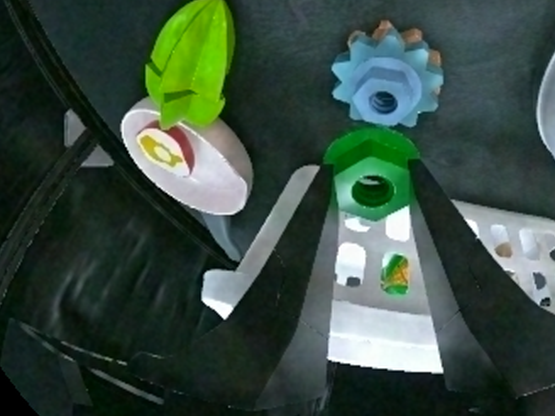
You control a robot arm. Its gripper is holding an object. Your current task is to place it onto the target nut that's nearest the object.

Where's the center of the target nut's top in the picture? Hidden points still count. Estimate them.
(382,103)

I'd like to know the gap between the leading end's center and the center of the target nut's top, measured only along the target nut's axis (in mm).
37.1

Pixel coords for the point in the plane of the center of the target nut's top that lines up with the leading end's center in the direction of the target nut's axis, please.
(383,104)

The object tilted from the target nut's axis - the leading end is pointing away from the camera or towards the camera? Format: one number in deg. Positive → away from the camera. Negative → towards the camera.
15

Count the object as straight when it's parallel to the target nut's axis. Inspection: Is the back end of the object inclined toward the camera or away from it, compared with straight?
The back end is inclined 15° toward the camera.

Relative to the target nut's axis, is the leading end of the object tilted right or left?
Left

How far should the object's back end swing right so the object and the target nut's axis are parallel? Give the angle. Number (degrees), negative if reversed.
-8

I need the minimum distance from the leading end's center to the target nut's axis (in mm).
0.6
